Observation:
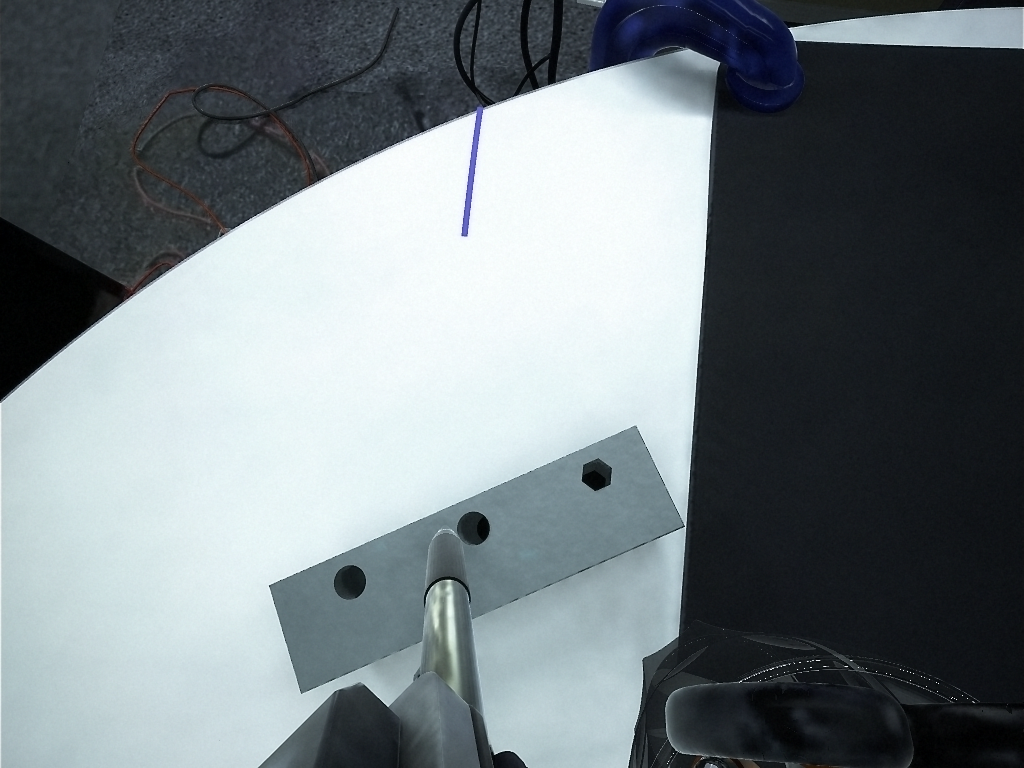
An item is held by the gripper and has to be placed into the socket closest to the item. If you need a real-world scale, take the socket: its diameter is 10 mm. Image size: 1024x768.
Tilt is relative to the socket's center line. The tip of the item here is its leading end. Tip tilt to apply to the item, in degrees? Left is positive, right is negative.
-12.2°
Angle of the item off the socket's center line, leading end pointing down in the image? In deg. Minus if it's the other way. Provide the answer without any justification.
-10.9
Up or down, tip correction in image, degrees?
Down 10.9°
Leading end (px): (445, 528)
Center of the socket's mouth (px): (473, 528)
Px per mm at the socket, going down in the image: 3.4
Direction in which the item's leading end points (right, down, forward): [-0.11, 0.04, 0.99]
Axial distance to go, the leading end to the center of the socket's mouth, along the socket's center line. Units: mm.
Unclear from nearly end-on: about 0 to 20 mm. A look from the side would help.
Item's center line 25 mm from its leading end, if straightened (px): (425, 528)
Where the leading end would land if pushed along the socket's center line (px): (449, 528)
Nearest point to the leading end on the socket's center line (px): (469, 528)
